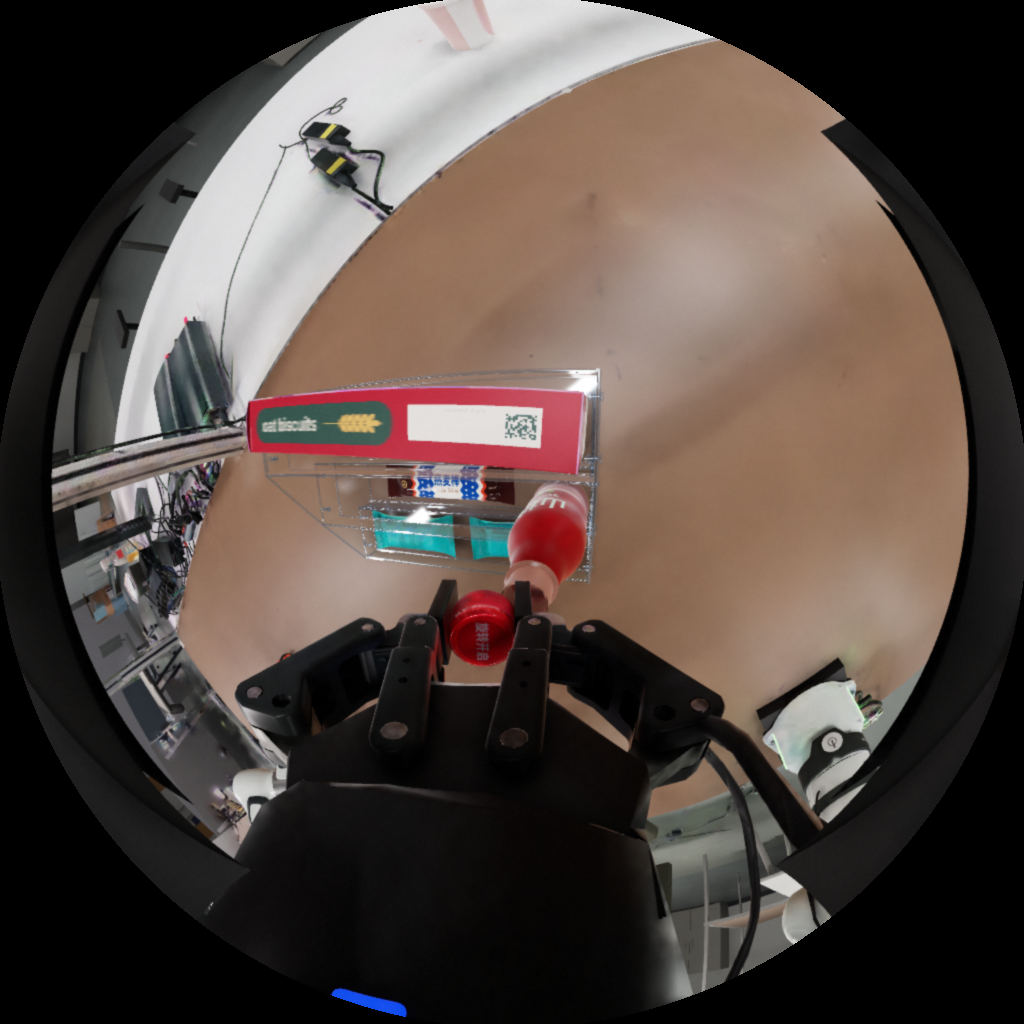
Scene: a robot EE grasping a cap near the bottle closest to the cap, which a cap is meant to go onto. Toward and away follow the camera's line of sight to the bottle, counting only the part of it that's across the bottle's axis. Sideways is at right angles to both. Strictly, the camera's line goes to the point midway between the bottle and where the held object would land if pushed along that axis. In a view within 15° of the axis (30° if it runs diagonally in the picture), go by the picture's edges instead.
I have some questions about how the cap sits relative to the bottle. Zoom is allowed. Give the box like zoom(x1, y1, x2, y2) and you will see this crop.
zoom(420, 540, 580, 700)
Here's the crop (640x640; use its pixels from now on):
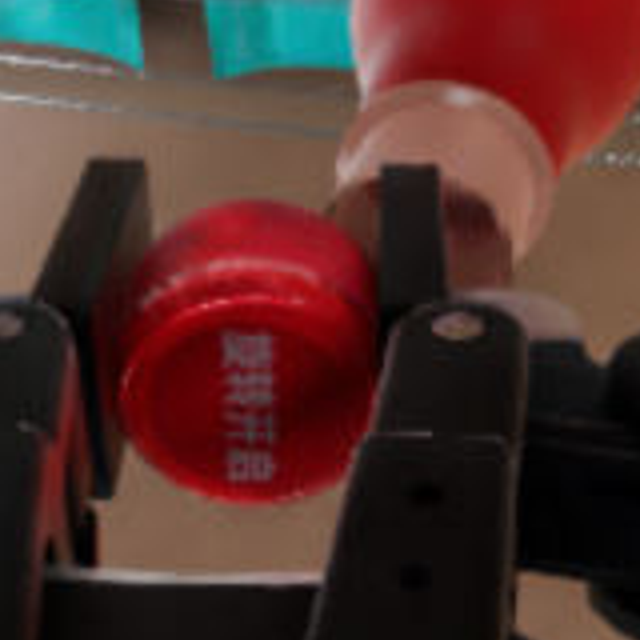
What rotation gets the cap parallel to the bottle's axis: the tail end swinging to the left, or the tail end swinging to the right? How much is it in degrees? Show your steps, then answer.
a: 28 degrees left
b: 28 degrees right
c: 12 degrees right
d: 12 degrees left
Leading end at (258, 310)
10 mm back along its center line: (253, 358)
If it were straight, that would be at (229, 361)
The difference has a component of 20.9 px to the right
At about 9.74 px/mm, that's 20.9 / 9.74 = 2.1 mm
Its tail end leans asin(2.1 / 10) = 12° that way, so its leading end points to the left
Answer: d
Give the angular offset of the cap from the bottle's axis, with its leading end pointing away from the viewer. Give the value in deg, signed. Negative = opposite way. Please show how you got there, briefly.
Leading end at (258, 310)
10 mm back along its center line: (253, 358)
If it were straight, that would be at (229, 361)
The difference has a component of 11.4 px toward the viewer
At about 7.3 px/mm, that's 11.4 / 7.3 = 1.6 mm
Its tail end leans asin(1.6 / 10) = 9° that way, so its leading end points away from the viewer
Answer: +9
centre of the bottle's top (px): (415, 253)
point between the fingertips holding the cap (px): (266, 245)
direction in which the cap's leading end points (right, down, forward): [-0.02, -0.23, 0.97]
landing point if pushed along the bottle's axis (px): (306, 225)
